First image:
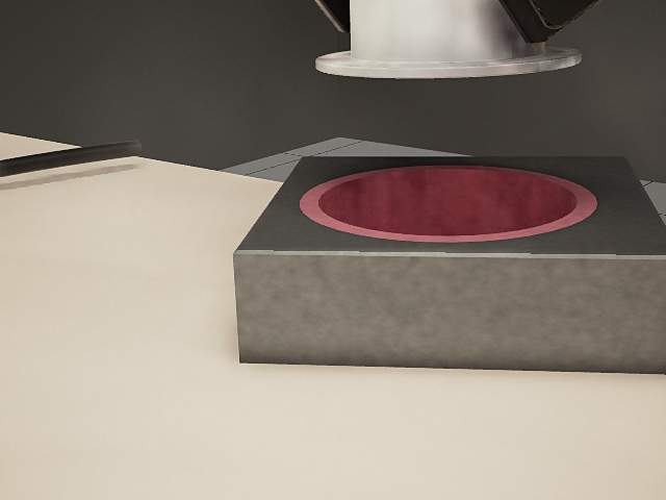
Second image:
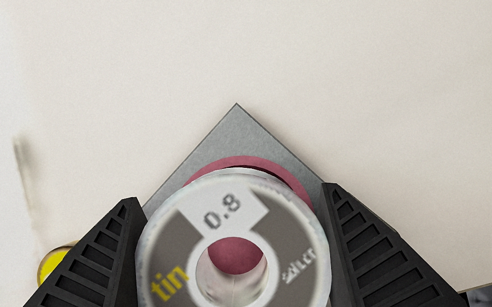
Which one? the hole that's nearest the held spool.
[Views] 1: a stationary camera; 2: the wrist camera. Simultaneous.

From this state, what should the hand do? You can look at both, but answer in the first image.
Swing the held spool's rear end 4° to the near side, pivoting on its leading end. Then guide it straight in.
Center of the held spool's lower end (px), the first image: x=446, y=67
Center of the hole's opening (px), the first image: x=446, y=198
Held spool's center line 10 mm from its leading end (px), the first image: x=446, y=20
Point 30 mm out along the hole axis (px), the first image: x=446, y=66
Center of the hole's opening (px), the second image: x=241, y=230
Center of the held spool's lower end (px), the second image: x=235, y=245
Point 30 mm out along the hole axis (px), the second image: x=236, y=245
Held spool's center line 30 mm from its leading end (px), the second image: x=234, y=273
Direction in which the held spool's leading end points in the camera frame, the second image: [-0.01, -0.01, 1.00]
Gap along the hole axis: 30.0 mm
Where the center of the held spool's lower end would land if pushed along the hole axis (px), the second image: x=241, y=230
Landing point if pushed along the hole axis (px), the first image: x=446, y=198

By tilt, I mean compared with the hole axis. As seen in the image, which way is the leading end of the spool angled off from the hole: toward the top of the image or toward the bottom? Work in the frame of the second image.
top

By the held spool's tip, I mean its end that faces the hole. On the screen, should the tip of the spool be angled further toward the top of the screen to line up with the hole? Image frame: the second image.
No
